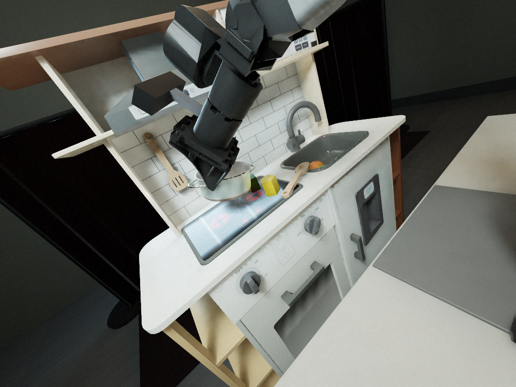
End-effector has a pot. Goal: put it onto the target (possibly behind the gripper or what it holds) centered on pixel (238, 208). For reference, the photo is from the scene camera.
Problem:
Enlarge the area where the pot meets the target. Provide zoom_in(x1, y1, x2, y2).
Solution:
zoom_in(140, 110, 330, 300)
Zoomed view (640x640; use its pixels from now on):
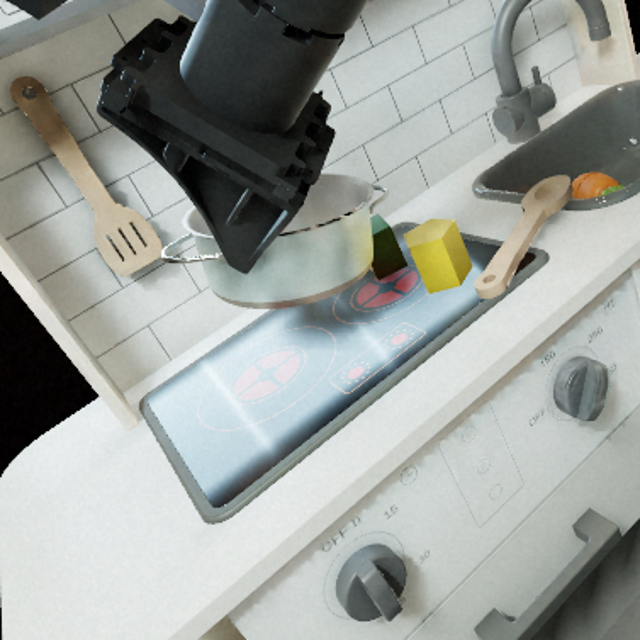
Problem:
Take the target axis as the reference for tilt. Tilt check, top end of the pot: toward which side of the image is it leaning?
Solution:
Right
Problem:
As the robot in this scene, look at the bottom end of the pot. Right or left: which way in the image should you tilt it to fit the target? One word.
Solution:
right
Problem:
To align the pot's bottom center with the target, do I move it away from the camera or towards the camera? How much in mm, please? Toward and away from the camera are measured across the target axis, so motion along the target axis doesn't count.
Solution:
Can't tell exactly from this view: probably between 8.0 mm away and 20.0 mm away. A closer look or another angle would help.
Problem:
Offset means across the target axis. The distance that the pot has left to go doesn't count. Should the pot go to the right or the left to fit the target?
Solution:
It should go to the right.
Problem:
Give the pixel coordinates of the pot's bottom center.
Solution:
x=294, y=275
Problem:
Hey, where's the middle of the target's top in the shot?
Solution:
x=332, y=330
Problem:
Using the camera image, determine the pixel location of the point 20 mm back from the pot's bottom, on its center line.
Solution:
x=288, y=248
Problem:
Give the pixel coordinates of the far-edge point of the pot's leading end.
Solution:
x=282, y=250
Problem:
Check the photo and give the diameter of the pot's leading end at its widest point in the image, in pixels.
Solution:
149
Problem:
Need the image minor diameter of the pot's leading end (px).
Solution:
60
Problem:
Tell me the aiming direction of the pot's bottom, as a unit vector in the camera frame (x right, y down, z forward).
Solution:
[0.12, 0.89, 0.43]
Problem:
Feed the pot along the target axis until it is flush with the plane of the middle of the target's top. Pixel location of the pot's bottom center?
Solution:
x=330, y=340
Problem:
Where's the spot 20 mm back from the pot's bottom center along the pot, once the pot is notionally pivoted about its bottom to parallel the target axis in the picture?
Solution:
x=280, y=250
